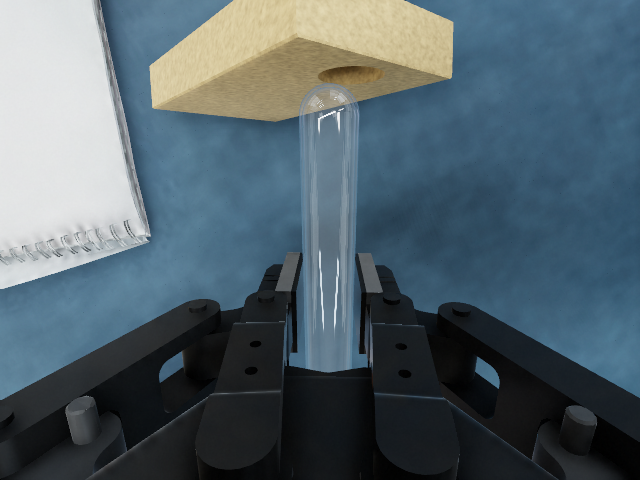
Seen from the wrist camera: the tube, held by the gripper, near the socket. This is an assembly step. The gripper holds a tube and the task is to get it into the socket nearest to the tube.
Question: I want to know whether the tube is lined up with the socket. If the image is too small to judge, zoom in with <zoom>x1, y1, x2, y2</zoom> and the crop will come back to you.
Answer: <zoom>220, 40, 520, 340</zoom>
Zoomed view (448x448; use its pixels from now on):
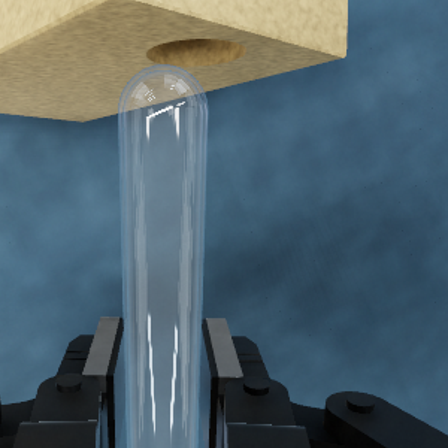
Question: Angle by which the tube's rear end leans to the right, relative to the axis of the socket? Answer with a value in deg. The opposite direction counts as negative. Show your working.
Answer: Leading end at (163,64)
50 mm back along its center line: (162,286)
If it were straight, that would be at (166,302)
The difference has a component of 5.3 px to the left
At about 4.34 px/mm, that's 5.3 / 4.34 = 1.2 mm
Its rear end leans asin(1.2 / 50) = 1° that way, so its leading end points to the right
=> -1
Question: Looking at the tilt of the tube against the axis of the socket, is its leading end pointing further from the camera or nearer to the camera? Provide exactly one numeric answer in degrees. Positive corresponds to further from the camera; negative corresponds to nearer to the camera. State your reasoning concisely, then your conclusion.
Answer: If it were straight, the tube would be seen about 76° from end-on
It's seen about 92° from end-on
Its rear end leans 92 - 76 = 16° further from the camera, so its leading end points nearer to the camera
=> -16
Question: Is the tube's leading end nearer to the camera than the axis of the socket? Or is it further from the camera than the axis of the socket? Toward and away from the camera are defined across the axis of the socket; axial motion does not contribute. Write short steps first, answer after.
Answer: Leading end at (163,64), socket at (195,53)
Gap along the axis ≈ 3.0 mm
Pushed straight in, it lands at (162,49)
Its miss has a component of 5.5 px nearer to the camera
Scale that way ≈ 1.31 px/mm
Offset = 5.5 / 1.31 = 4.2 mm
=> nearer
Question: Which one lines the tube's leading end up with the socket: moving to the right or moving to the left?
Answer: right
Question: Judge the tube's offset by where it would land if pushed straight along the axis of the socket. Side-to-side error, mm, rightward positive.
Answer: -6.9 mm
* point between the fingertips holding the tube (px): (162,362)
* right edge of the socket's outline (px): (246,52)
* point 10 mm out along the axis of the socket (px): (196,102)
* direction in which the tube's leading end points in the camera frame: [-0.01, -0.92, -0.40]
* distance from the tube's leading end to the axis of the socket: 8.1 mm
